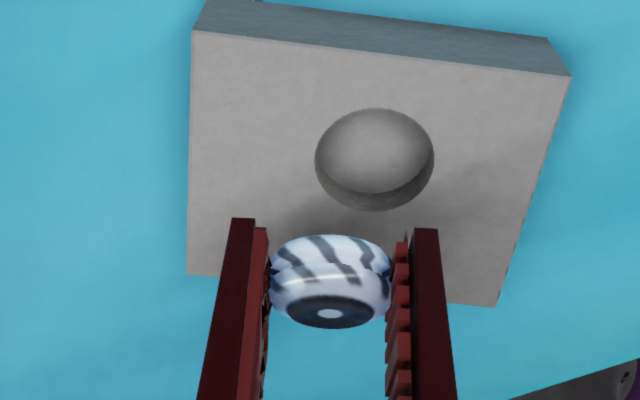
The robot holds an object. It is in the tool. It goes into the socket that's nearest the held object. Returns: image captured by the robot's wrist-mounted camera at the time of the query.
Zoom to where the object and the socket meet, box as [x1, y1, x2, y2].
[160, 0, 510, 350]
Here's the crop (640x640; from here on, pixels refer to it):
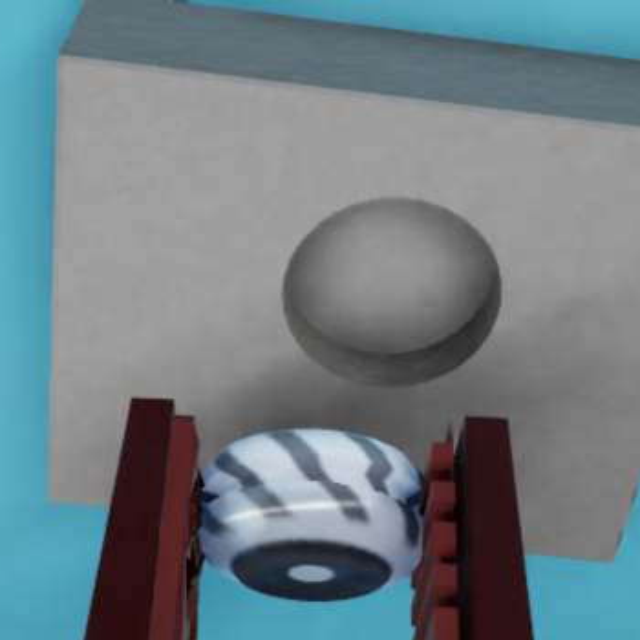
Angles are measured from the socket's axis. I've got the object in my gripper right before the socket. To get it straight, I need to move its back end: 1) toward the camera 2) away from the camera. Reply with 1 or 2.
1
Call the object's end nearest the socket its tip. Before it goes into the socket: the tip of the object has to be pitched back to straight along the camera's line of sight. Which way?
Away from the lens
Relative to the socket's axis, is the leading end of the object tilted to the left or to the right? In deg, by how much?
right, 2 deg
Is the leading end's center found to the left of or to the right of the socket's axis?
left
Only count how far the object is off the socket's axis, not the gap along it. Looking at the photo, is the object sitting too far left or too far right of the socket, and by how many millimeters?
Too far left, 8.4 mm
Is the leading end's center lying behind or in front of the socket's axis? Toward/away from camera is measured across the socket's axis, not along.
behind
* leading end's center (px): x=314, y=461
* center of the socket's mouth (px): x=391, y=296
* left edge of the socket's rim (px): x=281, y=299
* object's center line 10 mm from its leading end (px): x=311, y=555
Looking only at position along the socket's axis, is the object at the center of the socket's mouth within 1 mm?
no
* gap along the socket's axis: 18.9 mm
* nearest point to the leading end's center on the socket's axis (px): x=398, y=394
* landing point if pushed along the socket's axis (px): x=317, y=359
